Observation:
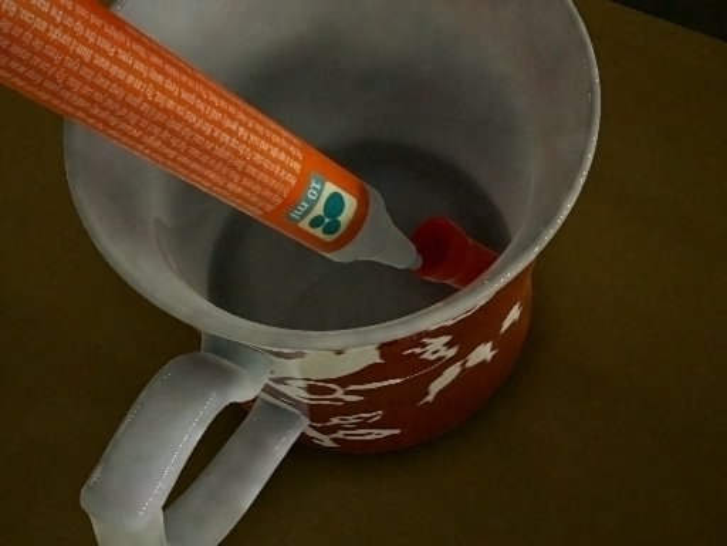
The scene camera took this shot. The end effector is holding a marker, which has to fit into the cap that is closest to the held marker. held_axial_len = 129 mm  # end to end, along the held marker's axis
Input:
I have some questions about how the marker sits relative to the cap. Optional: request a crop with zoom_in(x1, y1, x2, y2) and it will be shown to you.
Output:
zoom_in(290, 130, 530, 370)
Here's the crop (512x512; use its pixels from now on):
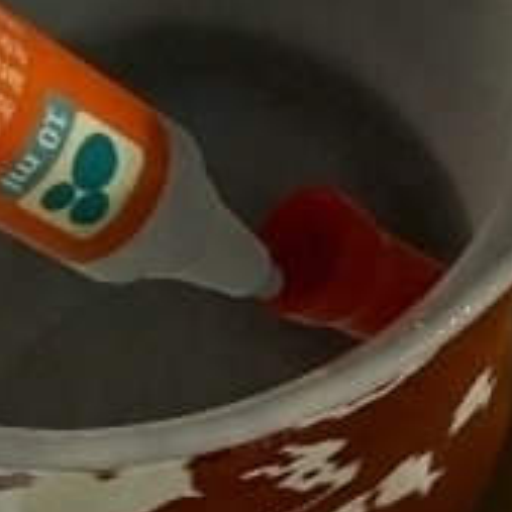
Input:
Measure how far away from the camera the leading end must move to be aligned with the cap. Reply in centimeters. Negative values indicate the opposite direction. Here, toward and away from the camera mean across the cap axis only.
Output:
+0.7
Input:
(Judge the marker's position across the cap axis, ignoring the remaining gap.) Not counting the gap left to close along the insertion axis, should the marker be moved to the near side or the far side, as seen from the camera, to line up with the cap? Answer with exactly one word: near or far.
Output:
far
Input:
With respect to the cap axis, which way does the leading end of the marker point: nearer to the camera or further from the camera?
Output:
Further
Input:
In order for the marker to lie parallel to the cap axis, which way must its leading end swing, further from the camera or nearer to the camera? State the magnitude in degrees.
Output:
Nearer, 8°
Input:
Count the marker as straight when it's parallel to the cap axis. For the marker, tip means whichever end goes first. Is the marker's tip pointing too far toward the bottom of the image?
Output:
Yes
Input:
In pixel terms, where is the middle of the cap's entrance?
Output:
(299, 249)
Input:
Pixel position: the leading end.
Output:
(272, 284)
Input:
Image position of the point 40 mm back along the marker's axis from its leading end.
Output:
(30, 139)
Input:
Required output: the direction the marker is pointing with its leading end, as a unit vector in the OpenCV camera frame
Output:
[0.58, 0.31, 0.75]
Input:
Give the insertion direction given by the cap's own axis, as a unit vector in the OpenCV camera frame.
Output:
[0.70, 0.29, 0.65]
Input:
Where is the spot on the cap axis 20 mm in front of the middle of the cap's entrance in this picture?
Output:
(176, 189)
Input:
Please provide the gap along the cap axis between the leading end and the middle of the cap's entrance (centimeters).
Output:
0.9 cm
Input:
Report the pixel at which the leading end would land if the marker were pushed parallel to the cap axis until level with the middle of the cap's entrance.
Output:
(324, 308)
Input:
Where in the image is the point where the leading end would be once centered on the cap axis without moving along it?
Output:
(249, 225)
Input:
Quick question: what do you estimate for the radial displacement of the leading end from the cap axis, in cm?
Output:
0.9 cm
